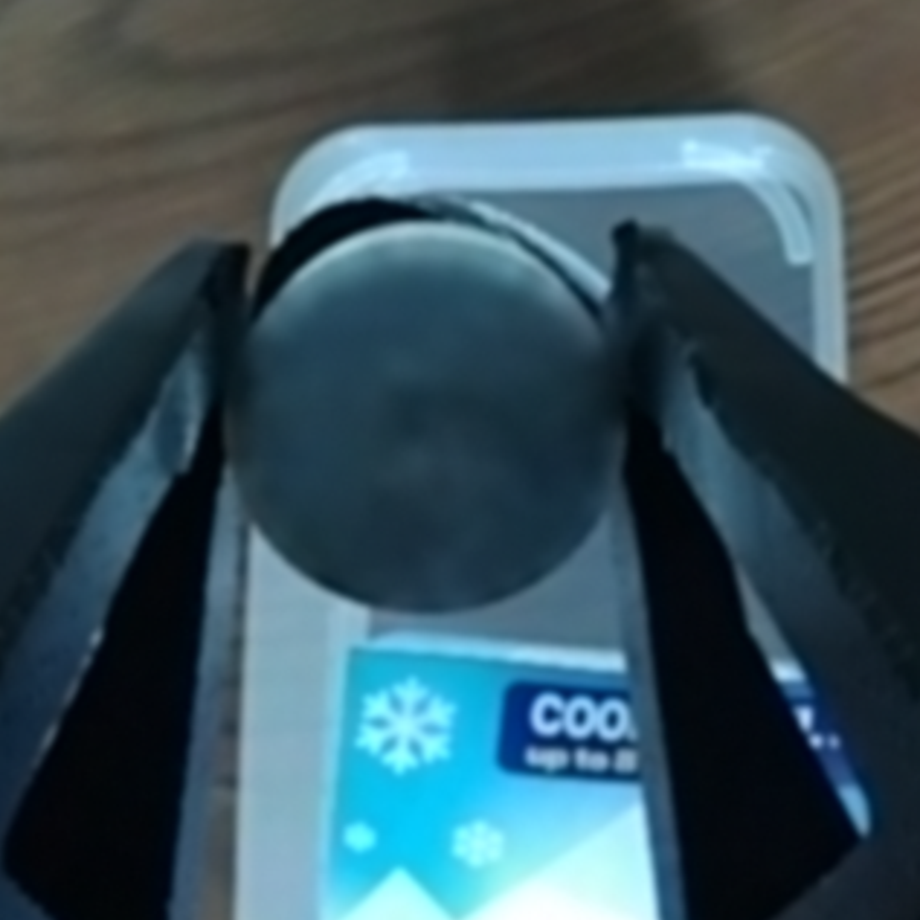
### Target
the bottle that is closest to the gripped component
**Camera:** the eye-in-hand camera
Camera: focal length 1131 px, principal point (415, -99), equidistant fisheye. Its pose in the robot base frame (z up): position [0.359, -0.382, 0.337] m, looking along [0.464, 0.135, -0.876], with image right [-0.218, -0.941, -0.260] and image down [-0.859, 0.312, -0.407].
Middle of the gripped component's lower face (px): (425, 396)
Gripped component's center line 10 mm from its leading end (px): (425, 421)
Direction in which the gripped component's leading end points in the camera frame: [0.01, 0.23, 0.97]
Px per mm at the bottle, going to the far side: 10.0
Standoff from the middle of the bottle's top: 9.0 mm
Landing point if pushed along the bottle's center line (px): (450, 395)
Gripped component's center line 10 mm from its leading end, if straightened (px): (393, 396)
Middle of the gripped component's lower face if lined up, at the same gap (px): (334, 312)

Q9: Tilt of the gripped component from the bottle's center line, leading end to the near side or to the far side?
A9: Far side

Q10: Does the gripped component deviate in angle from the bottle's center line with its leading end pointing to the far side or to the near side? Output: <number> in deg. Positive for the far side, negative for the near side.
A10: 16

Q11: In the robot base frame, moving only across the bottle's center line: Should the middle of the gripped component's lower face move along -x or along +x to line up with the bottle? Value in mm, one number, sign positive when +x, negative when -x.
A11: 9.2

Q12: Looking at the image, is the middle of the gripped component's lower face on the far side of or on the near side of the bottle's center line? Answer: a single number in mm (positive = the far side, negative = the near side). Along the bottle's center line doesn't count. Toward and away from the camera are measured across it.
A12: -9.1

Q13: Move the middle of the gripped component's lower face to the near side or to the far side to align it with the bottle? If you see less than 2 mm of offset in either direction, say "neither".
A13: Far side

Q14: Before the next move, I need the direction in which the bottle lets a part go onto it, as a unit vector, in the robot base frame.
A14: [0.00, 0.00, -1.00]

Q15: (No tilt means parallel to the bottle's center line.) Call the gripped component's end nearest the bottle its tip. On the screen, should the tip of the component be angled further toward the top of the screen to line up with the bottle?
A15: No

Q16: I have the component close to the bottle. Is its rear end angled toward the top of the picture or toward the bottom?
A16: Bottom
